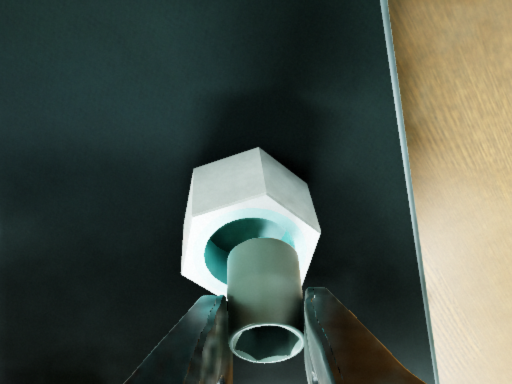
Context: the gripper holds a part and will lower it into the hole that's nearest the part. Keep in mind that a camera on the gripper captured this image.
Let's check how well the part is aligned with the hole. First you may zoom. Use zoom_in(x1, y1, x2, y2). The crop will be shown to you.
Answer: zoom_in(110, 104, 390, 384)
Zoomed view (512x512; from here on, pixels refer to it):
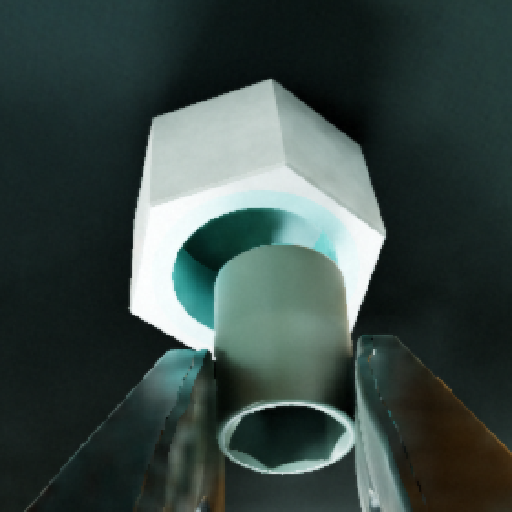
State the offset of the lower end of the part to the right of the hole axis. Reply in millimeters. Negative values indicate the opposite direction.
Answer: 2.5
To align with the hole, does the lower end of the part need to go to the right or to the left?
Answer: Left
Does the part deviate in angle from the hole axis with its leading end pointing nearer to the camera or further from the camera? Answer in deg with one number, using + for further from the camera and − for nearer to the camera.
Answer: -9
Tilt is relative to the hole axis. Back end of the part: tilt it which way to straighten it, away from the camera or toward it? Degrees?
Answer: Toward the camera, 9°
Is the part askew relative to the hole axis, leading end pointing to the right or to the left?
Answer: Right
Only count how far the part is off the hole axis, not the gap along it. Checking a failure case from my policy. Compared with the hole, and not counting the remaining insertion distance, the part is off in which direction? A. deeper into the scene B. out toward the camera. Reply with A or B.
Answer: B
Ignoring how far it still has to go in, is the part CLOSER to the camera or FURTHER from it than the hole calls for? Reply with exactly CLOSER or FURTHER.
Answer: CLOSER
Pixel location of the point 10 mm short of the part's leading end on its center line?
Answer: [283, 360]
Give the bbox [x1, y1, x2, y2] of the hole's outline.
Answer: [172, 208, 339, 336]
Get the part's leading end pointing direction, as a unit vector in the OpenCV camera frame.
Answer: [-0.03, -0.68, 0.73]
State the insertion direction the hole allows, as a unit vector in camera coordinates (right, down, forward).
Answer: [-0.08, -0.55, 0.83]
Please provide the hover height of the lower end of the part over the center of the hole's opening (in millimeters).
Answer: 4.9 mm
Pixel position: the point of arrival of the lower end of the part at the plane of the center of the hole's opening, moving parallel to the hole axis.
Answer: [275, 255]
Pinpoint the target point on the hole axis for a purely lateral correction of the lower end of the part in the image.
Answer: [259, 304]
